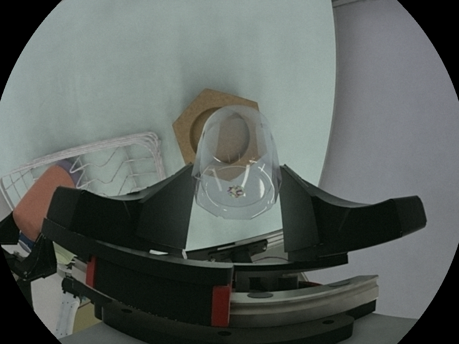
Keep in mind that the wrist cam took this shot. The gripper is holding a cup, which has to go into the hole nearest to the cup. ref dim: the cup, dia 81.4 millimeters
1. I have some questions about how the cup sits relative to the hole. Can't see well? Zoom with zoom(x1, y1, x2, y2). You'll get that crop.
zoom(190, 40, 350, 200)
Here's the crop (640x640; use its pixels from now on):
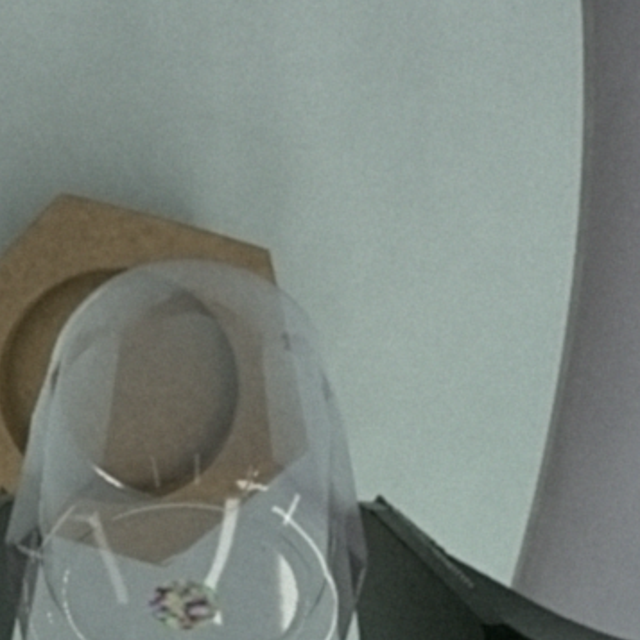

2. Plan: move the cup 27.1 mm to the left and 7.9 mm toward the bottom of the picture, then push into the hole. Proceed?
No. Swing the cup's rear end 13° toward the top of the picture, pivoting on its leading end. Then make that move, and slide it straight in.
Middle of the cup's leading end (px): [190, 392]
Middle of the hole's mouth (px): [115, 390]
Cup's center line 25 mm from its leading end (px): [188, 434]
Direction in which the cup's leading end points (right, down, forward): [0.06, -0.61, 0.79]
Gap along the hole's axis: 34.6 mm
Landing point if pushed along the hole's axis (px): [193, 369]
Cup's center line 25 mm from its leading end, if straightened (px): [186, 414]
